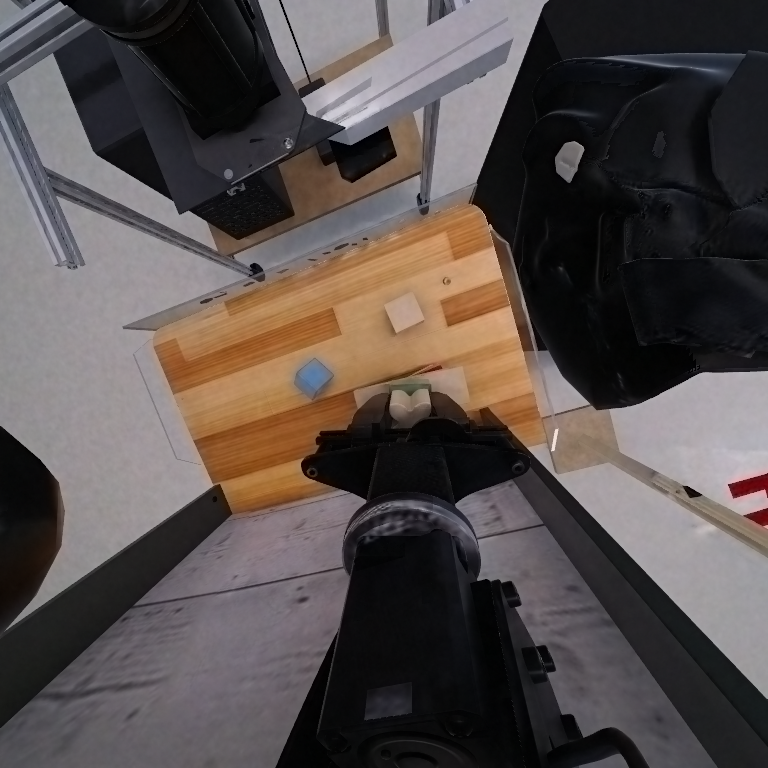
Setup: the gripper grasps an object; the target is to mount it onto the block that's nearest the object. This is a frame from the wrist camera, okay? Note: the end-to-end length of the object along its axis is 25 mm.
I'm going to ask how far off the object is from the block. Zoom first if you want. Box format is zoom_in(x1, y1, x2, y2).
zoom_in(340, 340, 440, 440)
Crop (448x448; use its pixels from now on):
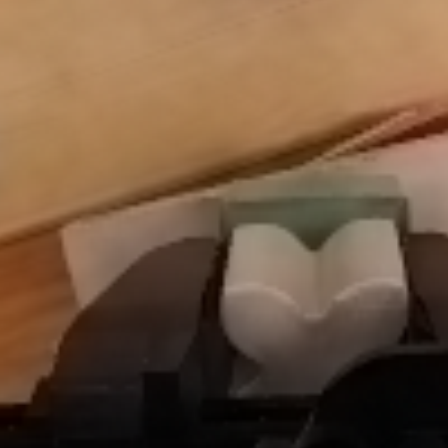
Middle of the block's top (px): (317, 291)
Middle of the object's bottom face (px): (315, 295)
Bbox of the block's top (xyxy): [219, 195, 414, 384]
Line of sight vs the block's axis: 13°
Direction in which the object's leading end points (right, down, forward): [0.09, -0.31, 0.94]

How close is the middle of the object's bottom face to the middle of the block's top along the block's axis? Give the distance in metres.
Unclear from nearly end-on: probably 0.0000 to 0.0050 m. A side view would settle it.
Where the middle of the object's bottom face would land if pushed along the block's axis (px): (315, 291)

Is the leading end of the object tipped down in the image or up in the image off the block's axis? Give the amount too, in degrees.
Up, 10°

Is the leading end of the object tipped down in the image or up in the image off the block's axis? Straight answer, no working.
Up

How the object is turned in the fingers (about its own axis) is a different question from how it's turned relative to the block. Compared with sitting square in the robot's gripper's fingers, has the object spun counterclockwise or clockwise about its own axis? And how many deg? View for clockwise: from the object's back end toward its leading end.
Clockwise, 1°
